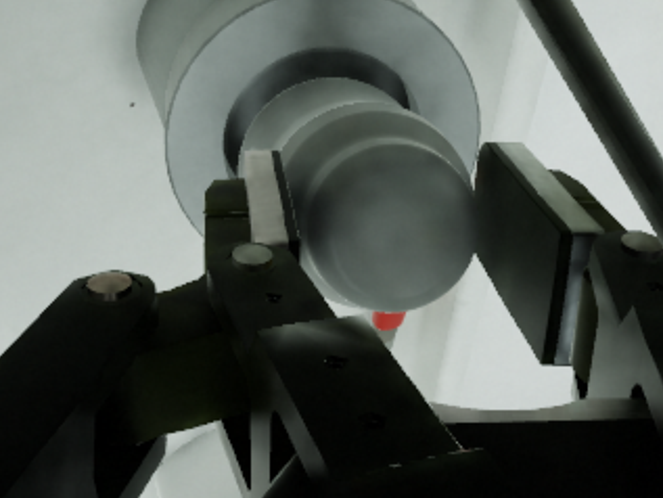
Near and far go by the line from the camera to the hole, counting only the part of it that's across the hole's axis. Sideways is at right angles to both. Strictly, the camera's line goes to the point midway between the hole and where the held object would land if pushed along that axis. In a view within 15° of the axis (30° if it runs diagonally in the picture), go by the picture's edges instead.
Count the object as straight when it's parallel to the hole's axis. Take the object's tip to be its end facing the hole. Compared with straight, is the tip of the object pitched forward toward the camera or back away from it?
The tip is pitched back away from the camera.
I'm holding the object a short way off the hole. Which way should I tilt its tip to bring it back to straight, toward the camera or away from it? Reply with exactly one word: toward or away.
toward
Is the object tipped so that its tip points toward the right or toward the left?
Its tip points toward the left.
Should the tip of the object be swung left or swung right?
It should be swung right.
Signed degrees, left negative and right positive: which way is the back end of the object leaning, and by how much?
+5°
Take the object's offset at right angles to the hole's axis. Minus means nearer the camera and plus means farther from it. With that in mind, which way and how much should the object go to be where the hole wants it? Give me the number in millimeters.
-3.9 mm
